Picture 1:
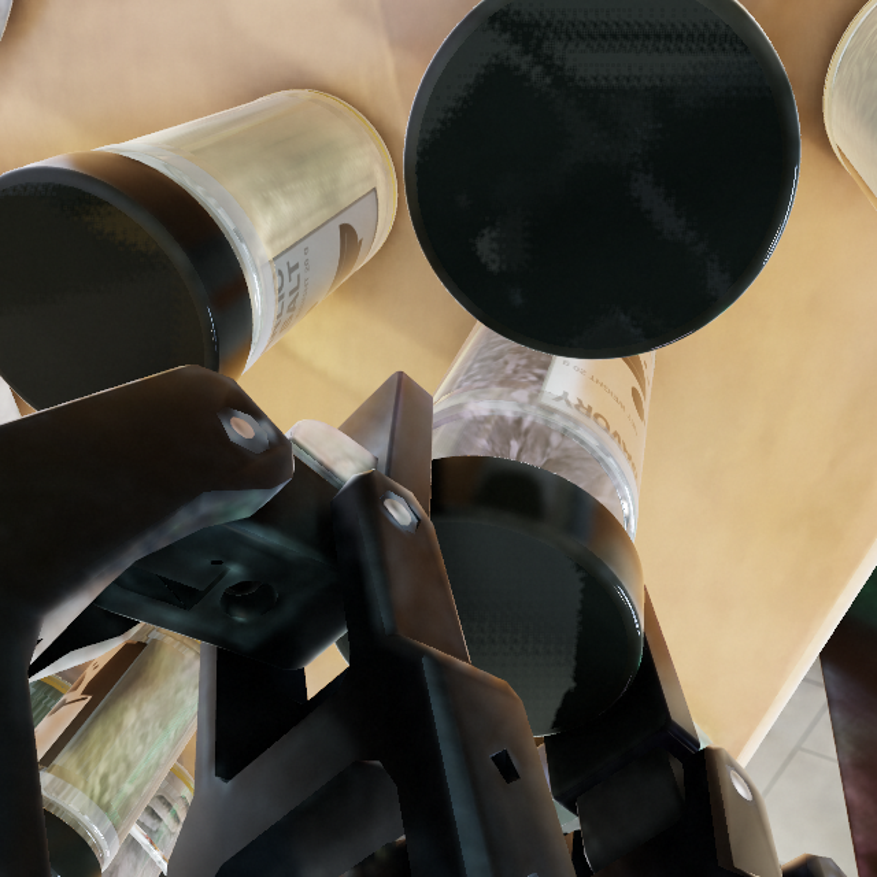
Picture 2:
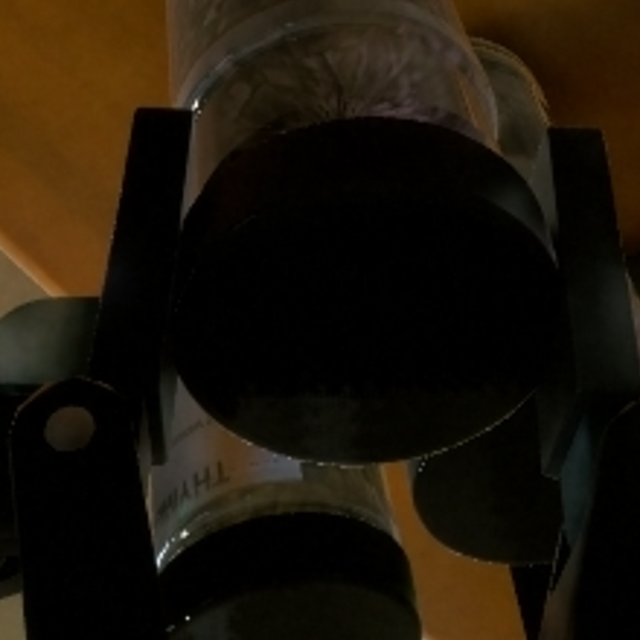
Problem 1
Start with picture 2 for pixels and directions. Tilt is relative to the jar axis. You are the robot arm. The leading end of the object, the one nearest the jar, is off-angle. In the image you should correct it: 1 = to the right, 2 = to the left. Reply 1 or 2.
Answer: 2
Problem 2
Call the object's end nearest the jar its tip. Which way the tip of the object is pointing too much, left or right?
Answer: It points too much to the right.
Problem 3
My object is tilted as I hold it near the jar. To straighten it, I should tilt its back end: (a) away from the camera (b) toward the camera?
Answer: a
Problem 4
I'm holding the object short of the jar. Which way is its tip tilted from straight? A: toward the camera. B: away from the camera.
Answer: B
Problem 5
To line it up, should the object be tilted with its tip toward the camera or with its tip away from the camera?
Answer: Tilt it 2° with its tip toward the camera.
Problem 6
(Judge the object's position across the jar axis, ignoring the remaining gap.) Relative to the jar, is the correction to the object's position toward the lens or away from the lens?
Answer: Toward the lens
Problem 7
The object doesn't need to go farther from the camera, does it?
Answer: No, it doesn't.
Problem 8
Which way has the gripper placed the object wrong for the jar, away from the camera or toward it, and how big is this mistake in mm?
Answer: Away from the camera, 2 mm.
